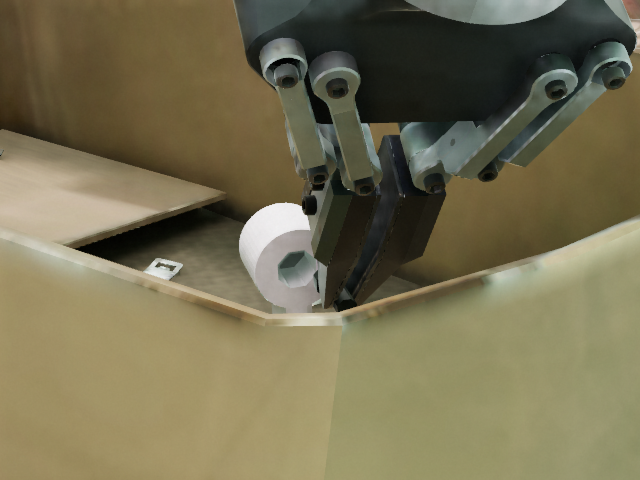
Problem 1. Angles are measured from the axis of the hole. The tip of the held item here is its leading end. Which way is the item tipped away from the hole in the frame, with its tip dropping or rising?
dropping
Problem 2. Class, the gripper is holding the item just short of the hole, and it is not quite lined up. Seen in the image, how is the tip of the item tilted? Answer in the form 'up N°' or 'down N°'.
down 2.0°
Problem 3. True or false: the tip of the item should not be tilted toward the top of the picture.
False
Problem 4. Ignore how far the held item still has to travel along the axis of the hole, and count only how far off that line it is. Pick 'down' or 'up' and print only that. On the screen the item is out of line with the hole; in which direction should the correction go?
up
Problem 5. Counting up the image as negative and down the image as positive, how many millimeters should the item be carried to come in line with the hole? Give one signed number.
-2 mm
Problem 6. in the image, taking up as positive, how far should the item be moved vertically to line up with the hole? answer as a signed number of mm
+2 mm
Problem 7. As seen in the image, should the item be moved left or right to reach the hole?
Left
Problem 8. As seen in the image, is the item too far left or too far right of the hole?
Too far right
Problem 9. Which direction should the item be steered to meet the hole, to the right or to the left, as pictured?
It should be steered to the left.
